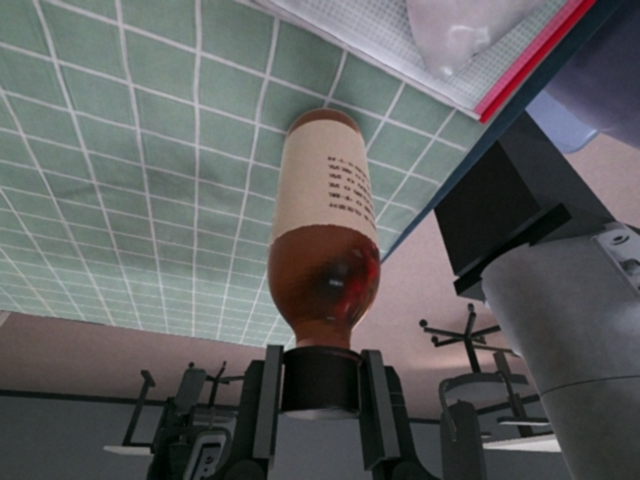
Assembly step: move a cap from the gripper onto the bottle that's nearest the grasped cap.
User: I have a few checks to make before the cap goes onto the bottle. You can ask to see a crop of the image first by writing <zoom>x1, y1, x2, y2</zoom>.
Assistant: <zoom>230, 290, 390, 450</zoom>
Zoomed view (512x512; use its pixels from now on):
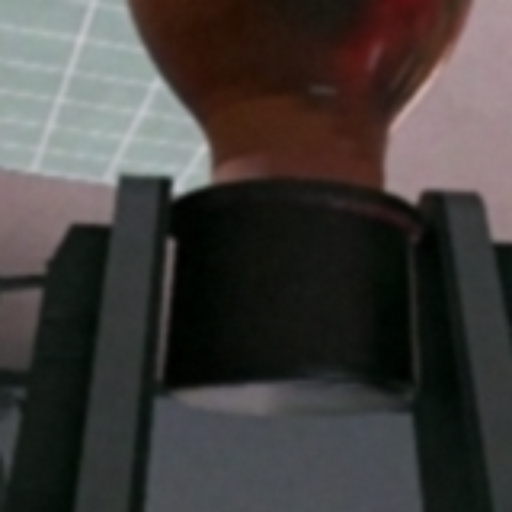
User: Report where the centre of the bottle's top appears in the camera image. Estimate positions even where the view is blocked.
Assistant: (297, 183)
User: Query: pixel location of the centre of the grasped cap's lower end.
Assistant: (293, 217)
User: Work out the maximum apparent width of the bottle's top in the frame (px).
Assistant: 176 px
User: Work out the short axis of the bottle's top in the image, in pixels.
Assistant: 62 px
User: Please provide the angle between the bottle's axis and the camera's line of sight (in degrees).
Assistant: 70.7°
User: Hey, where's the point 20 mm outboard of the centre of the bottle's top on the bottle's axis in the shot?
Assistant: (296, 330)
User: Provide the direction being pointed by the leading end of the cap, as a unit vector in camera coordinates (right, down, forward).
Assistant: [0.02, -0.80, 0.60]
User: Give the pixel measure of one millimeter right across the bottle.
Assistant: 6.7
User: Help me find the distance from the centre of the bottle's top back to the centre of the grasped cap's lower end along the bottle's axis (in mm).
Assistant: 9.7 mm
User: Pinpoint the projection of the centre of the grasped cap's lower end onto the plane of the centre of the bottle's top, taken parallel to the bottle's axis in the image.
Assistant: (294, 145)
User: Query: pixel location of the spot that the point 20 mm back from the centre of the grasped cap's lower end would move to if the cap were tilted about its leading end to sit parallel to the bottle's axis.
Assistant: (291, 391)
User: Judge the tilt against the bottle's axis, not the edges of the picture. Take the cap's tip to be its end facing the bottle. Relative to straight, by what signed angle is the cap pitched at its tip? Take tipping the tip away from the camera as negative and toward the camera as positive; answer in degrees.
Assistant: +1.8°
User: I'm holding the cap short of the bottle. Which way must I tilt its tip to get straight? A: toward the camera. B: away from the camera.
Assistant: B
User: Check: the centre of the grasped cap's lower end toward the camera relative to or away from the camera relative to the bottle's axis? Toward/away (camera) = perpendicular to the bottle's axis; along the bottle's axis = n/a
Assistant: toward
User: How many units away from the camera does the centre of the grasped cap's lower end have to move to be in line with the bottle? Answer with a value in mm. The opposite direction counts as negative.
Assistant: 15.0
